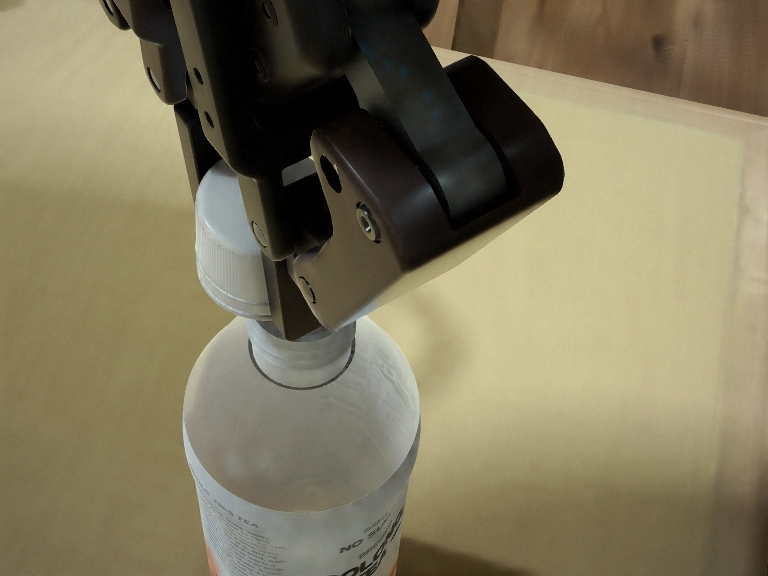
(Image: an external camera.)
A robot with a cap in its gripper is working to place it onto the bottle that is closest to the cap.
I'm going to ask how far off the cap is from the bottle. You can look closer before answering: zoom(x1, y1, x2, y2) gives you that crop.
zoom(70, 140, 370, 440)
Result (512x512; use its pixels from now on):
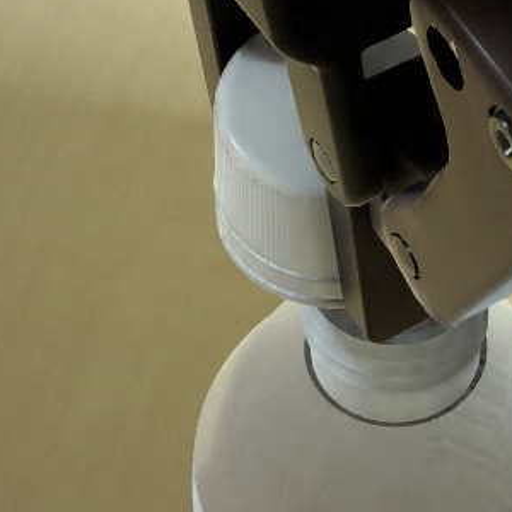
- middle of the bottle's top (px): (395, 268)
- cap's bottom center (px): (339, 206)
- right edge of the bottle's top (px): (486, 266)
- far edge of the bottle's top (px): (392, 194)
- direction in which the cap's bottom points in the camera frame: [-0.06, 0.55, 0.83]
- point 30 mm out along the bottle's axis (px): (394, 138)
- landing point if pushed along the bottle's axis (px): (342, 269)
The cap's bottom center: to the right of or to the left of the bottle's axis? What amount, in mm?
left, 7 mm
